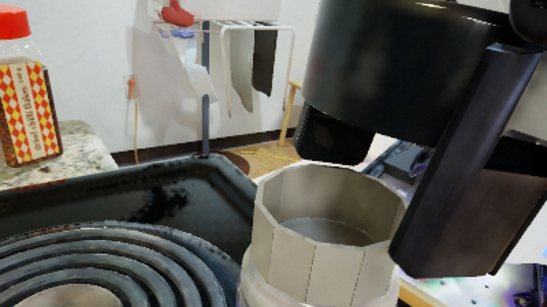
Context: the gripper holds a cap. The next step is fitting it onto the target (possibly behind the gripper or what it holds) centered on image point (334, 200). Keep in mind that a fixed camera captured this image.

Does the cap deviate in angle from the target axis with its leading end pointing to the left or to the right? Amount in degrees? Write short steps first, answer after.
Leading end at (402, 116)
20 mm back along its center line: (439, 14)
If it were straight, that would be at (430, 12)
The difference has a component of 9.0 px to the right
At about 5.62 px/mm, that's 9.0 / 5.62 = 1.6 mm
Its tail end leans asin(1.6 / 20) = 5° that way, so its leading end points to the left
=> 5° left

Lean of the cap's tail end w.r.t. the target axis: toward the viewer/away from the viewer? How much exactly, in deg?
4° away
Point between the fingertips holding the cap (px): (366, 207)
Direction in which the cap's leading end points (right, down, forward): [-0.19, 0.86, 0.47]
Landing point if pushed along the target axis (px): (376, 209)
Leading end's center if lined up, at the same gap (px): (353, 108)
